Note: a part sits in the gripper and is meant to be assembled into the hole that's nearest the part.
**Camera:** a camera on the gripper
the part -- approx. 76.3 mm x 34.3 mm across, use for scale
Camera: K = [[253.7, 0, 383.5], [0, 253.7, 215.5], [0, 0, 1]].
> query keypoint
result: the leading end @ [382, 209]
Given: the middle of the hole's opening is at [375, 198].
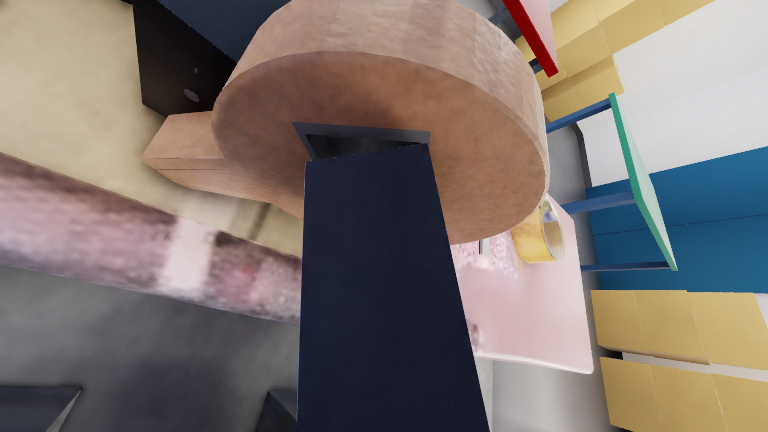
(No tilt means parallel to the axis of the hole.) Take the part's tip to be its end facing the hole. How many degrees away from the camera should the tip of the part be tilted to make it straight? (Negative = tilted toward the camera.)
-2.4°

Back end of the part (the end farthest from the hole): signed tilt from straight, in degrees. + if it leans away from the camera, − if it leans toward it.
-2.4°

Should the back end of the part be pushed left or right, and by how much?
Left, 15.2°

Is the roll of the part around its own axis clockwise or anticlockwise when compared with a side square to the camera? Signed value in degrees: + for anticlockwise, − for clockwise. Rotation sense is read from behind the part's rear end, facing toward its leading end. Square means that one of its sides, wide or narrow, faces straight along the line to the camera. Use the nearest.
4.3

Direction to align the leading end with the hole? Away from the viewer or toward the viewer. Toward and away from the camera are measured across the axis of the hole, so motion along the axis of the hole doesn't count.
Away

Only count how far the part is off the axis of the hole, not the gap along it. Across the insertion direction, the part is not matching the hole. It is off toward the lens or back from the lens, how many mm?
Toward the lens, 9.3 mm.

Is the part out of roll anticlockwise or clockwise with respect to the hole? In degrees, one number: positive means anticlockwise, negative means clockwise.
1.6

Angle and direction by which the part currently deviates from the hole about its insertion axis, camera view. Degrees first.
1.6° counterclockwise
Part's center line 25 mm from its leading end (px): [388, 270]
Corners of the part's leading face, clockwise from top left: [304, 160], [428, 141], [421, 235], [359, 243]
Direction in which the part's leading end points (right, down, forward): [-0.10, -0.91, 0.41]
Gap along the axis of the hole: 9.3 mm
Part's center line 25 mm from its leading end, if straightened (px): [370, 270]
